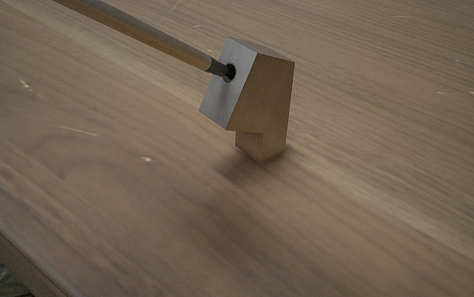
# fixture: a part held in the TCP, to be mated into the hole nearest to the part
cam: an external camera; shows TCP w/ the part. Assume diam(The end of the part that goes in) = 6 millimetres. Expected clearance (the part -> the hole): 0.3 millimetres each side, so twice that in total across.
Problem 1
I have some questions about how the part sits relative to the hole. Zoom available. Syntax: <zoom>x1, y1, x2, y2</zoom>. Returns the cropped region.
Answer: <zoom>170, 30, 270, 130</zoom>
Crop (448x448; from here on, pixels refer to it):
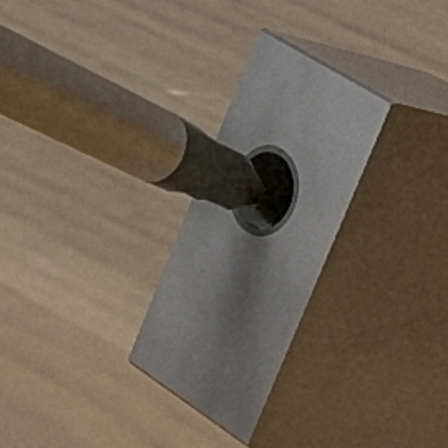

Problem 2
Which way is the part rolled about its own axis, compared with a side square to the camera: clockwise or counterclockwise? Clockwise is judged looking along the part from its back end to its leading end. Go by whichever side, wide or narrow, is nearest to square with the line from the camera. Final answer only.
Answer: Counterclockwise

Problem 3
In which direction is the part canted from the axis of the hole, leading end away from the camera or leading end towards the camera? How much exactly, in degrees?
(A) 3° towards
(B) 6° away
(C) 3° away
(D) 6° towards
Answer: C

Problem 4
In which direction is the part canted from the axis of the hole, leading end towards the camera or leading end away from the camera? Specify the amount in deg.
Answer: 3° away

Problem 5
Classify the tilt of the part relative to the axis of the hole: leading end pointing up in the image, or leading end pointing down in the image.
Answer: Down

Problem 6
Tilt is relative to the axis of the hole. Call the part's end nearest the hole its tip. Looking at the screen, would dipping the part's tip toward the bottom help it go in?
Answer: No

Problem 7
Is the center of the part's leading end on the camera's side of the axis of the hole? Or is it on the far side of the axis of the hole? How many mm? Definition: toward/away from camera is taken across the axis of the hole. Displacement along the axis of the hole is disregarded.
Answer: 0 mm

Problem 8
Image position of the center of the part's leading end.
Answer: (257, 195)

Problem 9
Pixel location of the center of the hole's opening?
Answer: (263, 190)

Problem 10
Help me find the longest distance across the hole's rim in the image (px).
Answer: 79

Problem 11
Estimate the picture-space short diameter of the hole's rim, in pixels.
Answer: 58

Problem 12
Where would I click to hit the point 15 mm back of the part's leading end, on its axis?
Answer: (149, 143)

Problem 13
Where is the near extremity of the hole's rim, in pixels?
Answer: (293, 196)

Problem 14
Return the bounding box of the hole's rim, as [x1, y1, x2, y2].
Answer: [235, 152, 293, 229]

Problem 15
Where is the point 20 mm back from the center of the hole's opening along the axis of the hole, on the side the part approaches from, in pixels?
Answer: (98, 158)

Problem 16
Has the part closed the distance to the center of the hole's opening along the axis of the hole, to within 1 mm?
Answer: Yes

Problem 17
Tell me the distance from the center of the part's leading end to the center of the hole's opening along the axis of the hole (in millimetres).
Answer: 0

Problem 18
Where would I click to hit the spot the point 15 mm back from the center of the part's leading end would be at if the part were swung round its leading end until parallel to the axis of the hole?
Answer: (135, 172)

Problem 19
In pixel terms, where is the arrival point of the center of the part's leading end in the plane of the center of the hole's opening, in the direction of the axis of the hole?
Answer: (259, 195)

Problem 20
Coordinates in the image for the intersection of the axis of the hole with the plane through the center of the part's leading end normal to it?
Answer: (262, 190)
